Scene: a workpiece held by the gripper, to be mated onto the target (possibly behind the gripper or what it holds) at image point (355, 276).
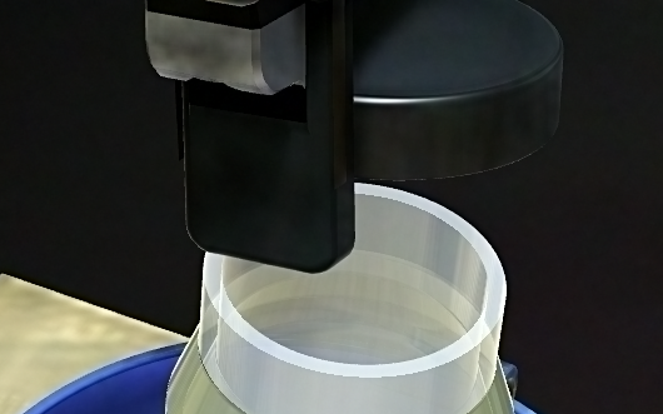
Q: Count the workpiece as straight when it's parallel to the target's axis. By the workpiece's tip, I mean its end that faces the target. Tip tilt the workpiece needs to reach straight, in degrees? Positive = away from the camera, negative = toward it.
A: +14°

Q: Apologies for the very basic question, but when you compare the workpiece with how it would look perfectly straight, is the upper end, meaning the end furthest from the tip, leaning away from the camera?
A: Yes

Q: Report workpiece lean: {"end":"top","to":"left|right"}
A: {"end":"top","to":"left"}

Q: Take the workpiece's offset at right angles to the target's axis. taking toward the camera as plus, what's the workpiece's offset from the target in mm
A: -24.6 mm

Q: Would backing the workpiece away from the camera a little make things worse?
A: Yes

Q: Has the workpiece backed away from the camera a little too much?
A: Yes
